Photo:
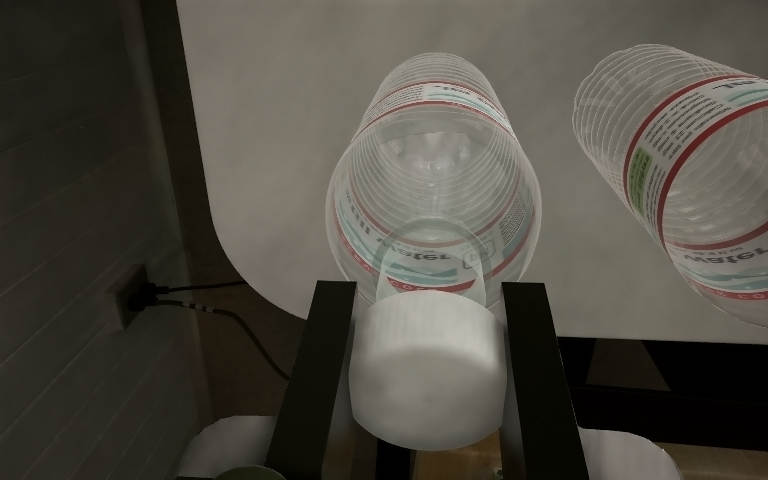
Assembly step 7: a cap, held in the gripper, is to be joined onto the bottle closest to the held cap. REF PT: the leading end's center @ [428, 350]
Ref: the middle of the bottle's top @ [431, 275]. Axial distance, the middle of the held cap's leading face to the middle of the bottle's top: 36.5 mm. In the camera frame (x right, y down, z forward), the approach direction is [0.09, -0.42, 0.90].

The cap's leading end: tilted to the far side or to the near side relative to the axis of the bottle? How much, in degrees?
11 deg to the near side
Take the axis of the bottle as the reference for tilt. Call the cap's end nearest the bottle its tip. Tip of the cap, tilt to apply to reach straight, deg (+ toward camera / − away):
-11°
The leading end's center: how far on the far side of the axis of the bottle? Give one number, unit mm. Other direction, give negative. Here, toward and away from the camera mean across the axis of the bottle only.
-5.2
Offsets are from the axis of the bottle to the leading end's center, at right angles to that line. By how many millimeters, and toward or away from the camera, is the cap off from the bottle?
5.2 mm toward the camera.
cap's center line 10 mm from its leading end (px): [426, 397]
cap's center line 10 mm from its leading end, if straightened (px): [426, 388]
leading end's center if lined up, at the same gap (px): [428, 374]
